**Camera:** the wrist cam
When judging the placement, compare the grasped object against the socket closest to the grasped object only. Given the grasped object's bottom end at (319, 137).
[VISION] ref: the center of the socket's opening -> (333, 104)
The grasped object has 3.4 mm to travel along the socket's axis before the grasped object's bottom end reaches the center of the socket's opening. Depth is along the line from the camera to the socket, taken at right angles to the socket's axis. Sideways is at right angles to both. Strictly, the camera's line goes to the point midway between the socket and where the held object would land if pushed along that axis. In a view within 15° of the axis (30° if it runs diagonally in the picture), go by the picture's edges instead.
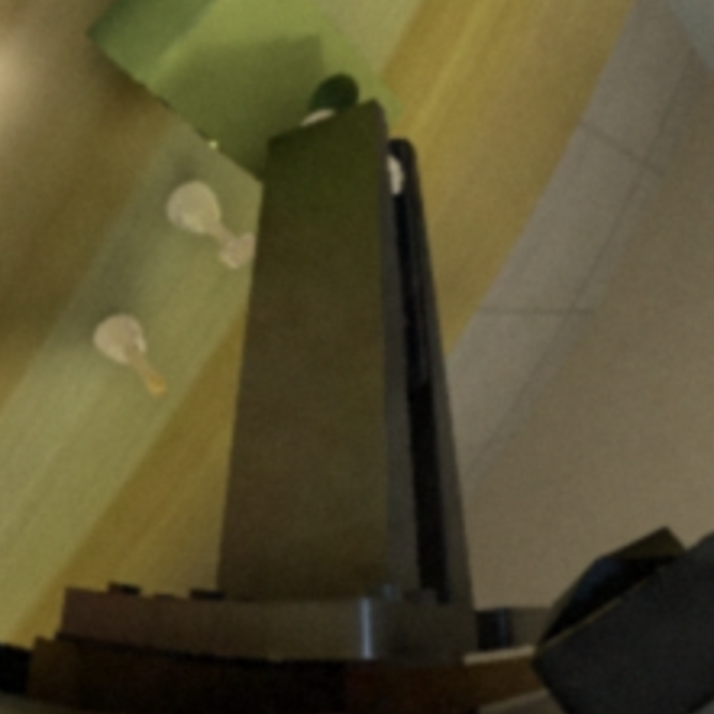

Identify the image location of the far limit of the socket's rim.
(352, 116)
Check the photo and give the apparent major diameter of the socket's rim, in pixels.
66 px
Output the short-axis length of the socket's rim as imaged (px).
44 px
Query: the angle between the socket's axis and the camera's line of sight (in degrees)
48°
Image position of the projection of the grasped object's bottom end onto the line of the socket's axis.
(344, 110)
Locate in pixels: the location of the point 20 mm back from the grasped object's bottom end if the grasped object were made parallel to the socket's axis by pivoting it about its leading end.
(389, 179)
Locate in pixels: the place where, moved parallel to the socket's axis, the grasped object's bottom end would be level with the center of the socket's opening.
(309, 131)
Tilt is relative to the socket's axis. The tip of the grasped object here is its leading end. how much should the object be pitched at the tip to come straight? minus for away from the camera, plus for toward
+8°
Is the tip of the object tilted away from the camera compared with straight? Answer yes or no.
yes
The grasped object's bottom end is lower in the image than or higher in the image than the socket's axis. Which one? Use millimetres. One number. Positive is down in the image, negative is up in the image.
7.4
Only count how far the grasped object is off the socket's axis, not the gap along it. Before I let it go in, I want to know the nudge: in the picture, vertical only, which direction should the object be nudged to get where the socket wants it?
Up
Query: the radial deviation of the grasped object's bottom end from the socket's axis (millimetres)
7.7 mm
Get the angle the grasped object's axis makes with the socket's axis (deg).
8°
